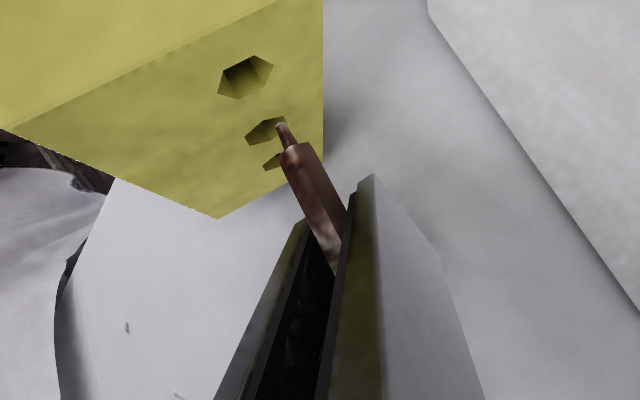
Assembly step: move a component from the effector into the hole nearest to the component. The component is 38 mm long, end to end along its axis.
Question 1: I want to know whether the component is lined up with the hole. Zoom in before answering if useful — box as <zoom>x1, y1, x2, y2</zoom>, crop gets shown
<zoom>120, 10, 380, 270</zoom>
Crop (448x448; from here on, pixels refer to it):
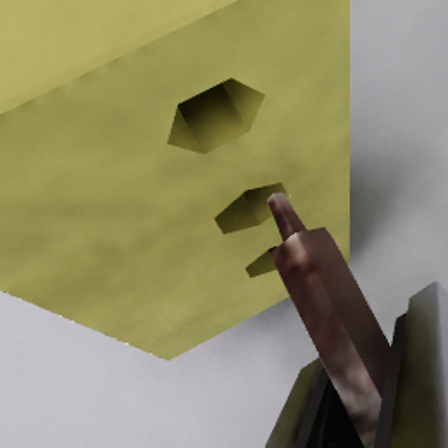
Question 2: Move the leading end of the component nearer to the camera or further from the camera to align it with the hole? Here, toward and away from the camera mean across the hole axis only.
further
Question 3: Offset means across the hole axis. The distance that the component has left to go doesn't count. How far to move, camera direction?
3.9 mm away from the camera.
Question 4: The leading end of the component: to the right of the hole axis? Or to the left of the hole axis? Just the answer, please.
right
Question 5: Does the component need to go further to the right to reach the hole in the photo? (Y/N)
N
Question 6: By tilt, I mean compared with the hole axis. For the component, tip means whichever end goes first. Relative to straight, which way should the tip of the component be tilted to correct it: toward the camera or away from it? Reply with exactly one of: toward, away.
toward
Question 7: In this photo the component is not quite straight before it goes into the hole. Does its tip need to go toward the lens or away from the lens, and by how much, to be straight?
Toward the lens, 5°
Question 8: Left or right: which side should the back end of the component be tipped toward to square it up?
Right
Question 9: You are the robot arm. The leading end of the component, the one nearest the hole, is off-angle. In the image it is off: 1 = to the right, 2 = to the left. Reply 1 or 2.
1
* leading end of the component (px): [275, 198]
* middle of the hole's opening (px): [253, 208]
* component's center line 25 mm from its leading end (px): [369, 382]
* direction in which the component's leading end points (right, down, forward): [-0.44, -0.86, 0.25]
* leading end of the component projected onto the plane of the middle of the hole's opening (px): [268, 185]
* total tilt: 5 degrees
